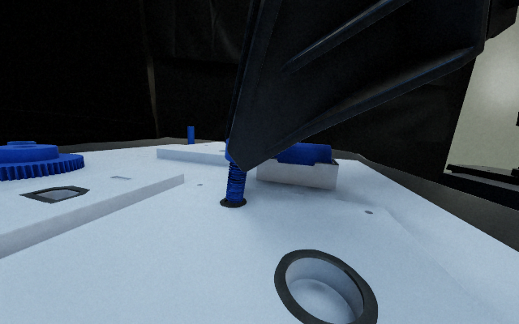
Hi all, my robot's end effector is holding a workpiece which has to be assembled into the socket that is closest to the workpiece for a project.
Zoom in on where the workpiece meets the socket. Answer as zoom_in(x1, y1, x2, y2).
zoom_in(190, 140, 290, 240)
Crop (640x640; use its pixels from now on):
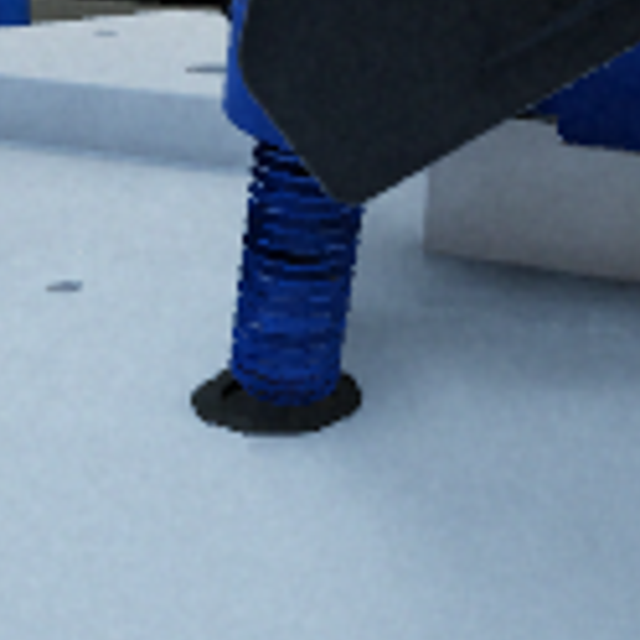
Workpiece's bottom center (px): [283, 373]
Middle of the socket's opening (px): [278, 395]
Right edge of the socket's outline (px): [337, 394]
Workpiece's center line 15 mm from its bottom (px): [307, 191]
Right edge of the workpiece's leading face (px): [338, 377]
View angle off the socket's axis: 65 degrees
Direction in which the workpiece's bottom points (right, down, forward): [-0.16, 0.93, 0.34]
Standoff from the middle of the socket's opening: 1.7 mm
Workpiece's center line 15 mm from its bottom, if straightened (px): [288, 178]
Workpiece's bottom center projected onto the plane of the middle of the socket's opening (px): [283, 394]

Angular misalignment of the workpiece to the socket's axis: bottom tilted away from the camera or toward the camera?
Away

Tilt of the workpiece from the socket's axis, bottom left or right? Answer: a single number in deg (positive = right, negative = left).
-5
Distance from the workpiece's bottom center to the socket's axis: 0.3 mm
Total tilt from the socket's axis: 11 degrees
